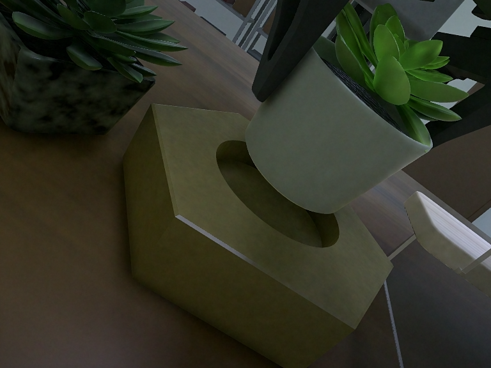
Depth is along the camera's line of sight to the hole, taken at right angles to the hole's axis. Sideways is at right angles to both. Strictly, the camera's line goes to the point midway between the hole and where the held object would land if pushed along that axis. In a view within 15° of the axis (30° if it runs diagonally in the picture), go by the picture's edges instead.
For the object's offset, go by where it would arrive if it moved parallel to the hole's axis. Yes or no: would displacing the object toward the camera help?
Yes

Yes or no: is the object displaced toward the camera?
No

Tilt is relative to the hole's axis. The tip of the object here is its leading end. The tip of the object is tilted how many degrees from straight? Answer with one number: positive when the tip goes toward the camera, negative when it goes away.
-6°

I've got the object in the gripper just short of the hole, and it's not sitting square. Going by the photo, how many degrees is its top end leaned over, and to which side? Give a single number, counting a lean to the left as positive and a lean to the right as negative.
-4°

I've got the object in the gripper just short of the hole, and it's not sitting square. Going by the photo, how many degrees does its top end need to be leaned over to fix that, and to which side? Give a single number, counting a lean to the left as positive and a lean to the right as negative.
4°

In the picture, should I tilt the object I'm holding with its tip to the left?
No
